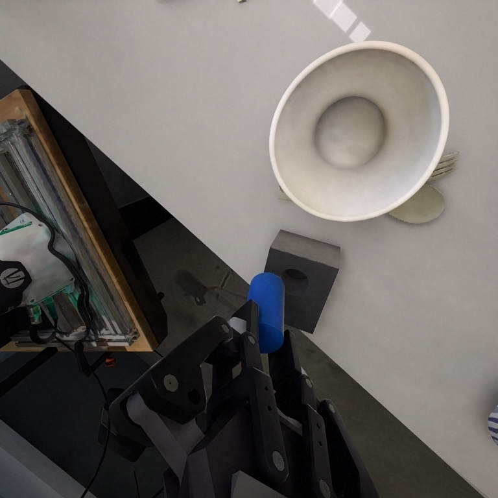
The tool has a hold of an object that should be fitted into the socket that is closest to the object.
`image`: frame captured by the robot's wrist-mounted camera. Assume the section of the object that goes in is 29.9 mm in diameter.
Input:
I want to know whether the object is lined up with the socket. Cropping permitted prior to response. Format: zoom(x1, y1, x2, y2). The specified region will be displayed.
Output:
zoom(160, 200, 340, 380)
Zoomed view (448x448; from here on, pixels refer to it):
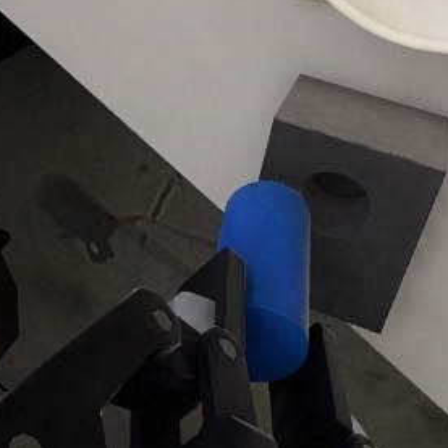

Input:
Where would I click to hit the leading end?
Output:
(267, 215)

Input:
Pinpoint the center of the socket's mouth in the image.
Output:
(331, 205)

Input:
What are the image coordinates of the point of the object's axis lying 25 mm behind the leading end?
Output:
(262, 262)

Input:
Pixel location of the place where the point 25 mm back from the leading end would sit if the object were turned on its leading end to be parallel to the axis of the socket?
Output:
(247, 256)

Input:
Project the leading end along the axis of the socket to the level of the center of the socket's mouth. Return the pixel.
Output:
(289, 168)

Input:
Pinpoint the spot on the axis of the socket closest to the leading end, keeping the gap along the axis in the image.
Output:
(314, 256)

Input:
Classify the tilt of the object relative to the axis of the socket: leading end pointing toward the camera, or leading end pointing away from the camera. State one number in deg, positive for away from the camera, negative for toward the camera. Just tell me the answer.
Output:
-0.7

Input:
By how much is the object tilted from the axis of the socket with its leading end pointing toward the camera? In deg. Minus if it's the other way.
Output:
0.7

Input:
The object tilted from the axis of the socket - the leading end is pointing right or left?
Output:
Left

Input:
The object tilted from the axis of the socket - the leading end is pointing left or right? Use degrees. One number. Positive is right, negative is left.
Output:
-11.9

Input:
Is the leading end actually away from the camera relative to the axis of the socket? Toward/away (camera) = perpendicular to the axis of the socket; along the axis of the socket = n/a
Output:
No
